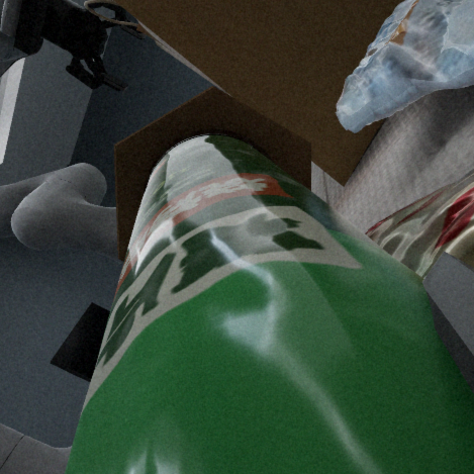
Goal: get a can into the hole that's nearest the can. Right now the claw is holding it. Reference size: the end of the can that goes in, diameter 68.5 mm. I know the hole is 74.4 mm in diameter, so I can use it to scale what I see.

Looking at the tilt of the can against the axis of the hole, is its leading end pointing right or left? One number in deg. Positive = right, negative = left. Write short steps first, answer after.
Leading end at [213, 202]
50 mm back along its center line: [223, 233]
If it were straight, that would be at [214, 208]
The difference has a component of 8.5 px right
At about 2.53 px/mm, that's 8.5 / 2.53 = 3.4 mm
Its tail end leans asin(3.4 / 50) = 4° that way, so its leading end points left
So: -4
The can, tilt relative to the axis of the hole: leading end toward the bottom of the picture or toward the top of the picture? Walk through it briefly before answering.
Leading end at [213, 202]
50 mm back along its center line: [223, 233]
If it were straight, that would be at [214, 208]
The difference has a component of 26.2 px toward the bottom of the picture
At about 2.52 px/mm, that's 26.2 / 2.52 = 10.4 mm
Its tail end leans asin(10.4 / 50) = 12° that way, so its leading end points toward the top of the picture
So: Up
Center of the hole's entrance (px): [214, 201]
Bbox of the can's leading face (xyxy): [145, 133, 280, 264]
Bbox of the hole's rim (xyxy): [143, 129, 284, 271]
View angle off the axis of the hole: 2°
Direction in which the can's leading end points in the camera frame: [-0.11, -0.30, 0.95]
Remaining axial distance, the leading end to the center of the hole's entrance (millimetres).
Unclear from nearly end-on: probably 0 to 24 mm. A side view would help.
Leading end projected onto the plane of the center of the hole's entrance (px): [213, 201]
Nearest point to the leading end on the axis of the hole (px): [214, 201]
